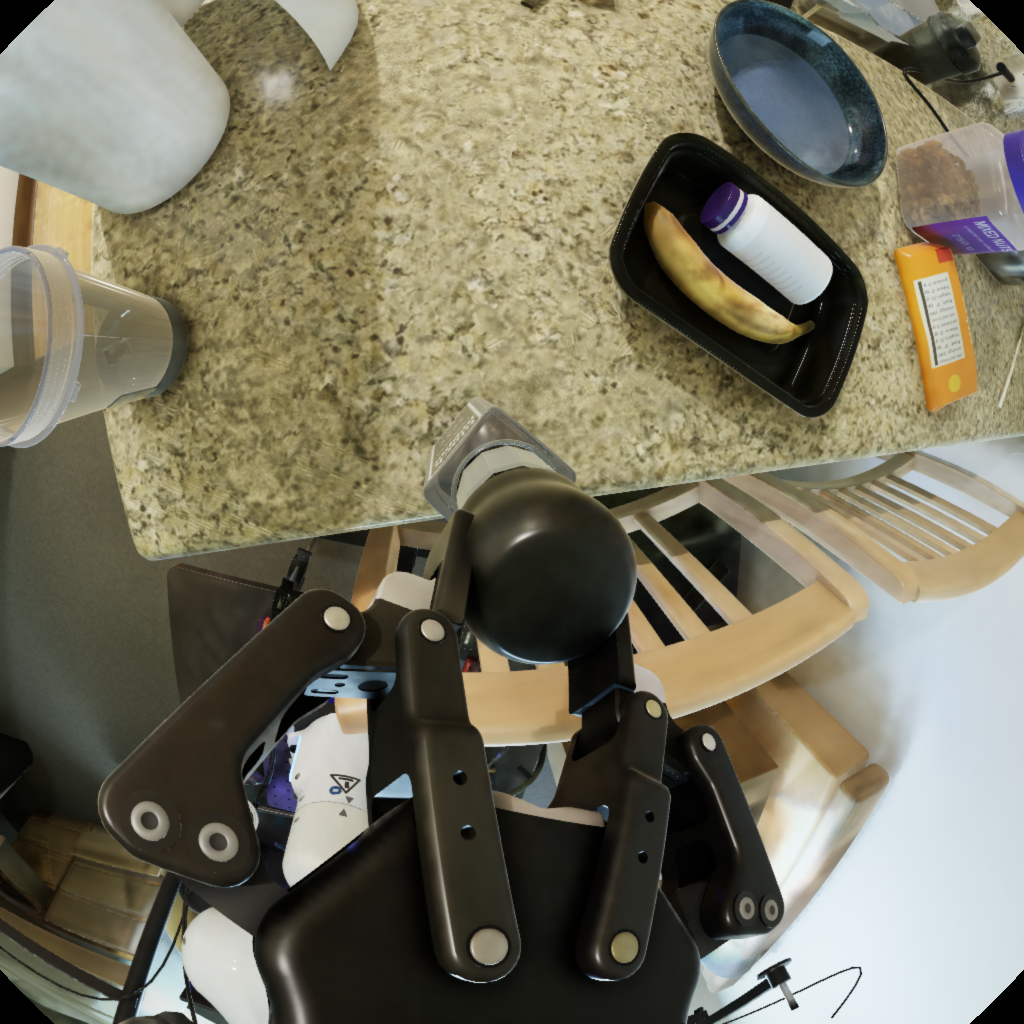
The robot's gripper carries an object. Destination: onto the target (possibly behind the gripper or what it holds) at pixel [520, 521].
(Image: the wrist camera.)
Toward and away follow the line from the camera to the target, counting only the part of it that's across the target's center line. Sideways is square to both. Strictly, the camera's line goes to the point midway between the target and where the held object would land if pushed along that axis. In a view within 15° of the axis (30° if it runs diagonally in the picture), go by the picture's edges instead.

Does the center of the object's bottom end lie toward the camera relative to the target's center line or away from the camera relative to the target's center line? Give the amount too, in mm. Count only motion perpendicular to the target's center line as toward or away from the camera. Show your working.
Leading end at (526, 538), target at (520, 521)
Gap along the axis ≈ 8.6 mm
Pushed straight on, it lands at (522, 529)
Its miss has a component of 8.0 px away from the camera
Scale that way ≈ 2.81 px/mm
Offset = 8.0 / 2.81 = 2.8 mm
=> Away, 2.8 mm
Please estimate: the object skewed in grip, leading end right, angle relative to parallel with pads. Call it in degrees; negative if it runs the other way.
-2
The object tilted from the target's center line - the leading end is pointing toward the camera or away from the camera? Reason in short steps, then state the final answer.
If it were straight, the object would be seen about 22° from end-on
It's seen about 25° from end-on
Its rear end leans 25 - 22 = 3° away from the camera, so its leading end points toward the camera
=> Toward
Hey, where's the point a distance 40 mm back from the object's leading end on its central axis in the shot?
(556, 599)
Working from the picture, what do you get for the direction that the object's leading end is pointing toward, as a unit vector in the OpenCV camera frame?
[-0.15, -0.32, 0.93]
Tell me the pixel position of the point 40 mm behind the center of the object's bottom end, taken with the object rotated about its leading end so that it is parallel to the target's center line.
(555, 592)
